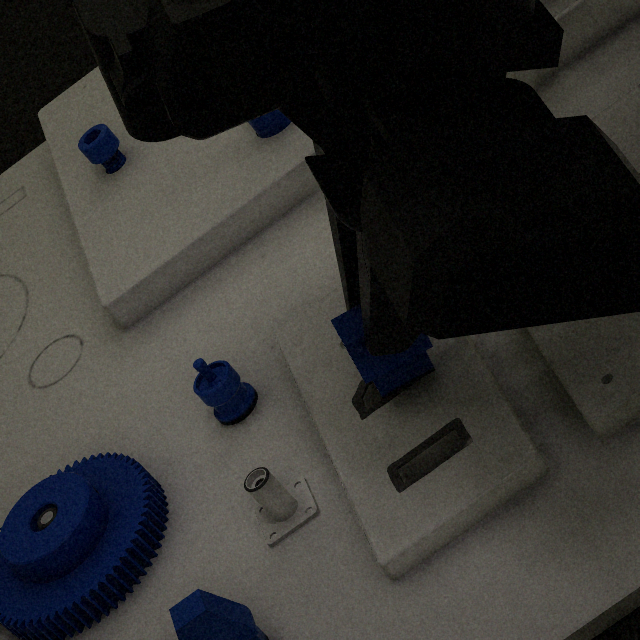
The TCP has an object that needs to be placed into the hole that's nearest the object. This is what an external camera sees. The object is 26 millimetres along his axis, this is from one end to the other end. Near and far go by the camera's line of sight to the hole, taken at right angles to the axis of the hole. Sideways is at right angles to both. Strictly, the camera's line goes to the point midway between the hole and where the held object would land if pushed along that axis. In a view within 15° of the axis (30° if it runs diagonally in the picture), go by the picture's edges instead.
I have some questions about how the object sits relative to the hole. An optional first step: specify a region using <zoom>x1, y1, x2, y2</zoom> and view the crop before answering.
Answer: <zoom>340, 290, 490, 440</zoom>
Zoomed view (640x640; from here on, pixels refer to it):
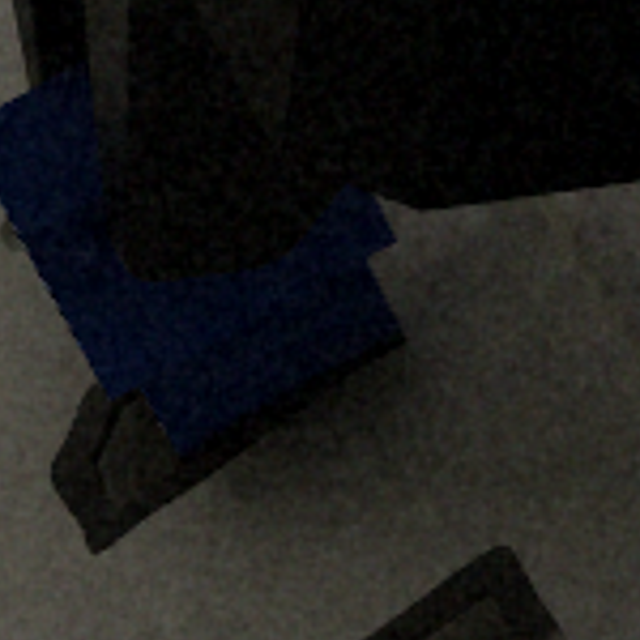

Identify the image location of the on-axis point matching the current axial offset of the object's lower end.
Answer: (182, 361)

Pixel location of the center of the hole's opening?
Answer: (206, 390)

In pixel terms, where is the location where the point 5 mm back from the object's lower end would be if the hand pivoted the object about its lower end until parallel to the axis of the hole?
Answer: (235, 320)

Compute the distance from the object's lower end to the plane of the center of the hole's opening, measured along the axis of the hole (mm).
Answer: 3.1

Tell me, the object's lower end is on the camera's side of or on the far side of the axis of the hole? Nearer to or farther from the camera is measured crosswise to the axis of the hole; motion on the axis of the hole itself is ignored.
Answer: Camera's side

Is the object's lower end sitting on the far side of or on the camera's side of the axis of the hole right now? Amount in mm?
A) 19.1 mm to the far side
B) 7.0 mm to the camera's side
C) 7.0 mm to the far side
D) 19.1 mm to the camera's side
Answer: B

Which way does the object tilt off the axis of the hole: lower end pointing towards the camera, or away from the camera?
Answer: Away

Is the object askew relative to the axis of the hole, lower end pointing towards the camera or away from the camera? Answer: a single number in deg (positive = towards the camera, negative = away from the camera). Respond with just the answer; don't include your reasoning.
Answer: -8

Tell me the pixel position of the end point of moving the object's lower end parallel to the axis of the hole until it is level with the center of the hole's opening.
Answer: (298, 396)

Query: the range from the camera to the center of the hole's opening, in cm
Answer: 58.7 cm

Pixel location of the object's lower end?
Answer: (274, 367)

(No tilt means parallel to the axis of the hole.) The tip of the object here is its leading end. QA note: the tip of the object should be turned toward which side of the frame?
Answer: Right

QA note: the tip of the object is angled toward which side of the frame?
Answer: Left

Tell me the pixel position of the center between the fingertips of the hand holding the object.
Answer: (177, 193)
